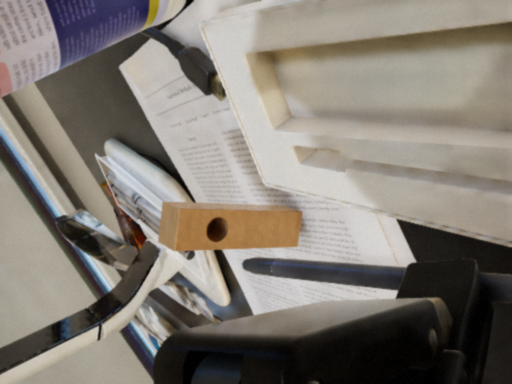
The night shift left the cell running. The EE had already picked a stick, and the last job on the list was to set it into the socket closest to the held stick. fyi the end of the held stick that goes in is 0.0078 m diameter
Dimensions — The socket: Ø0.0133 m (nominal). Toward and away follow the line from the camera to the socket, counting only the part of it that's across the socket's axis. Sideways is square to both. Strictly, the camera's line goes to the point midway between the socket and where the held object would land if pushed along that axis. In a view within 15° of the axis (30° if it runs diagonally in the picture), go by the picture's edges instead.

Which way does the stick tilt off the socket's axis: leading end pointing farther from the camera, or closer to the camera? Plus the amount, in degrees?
0°
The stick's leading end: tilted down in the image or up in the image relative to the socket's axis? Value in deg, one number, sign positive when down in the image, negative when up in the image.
14
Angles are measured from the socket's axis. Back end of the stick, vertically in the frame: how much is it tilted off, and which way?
14°, up
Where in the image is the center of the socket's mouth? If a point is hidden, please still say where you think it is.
(217, 229)
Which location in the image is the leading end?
(244, 264)
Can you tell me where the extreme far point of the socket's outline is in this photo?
(226, 234)
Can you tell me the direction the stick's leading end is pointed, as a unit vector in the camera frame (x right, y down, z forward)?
[-0.68, 0.05, 0.73]
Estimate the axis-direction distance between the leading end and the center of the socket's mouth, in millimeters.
29.8
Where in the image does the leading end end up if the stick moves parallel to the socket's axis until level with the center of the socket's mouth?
(212, 248)
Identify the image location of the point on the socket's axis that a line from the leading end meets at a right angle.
(250, 244)
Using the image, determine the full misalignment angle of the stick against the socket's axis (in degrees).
14
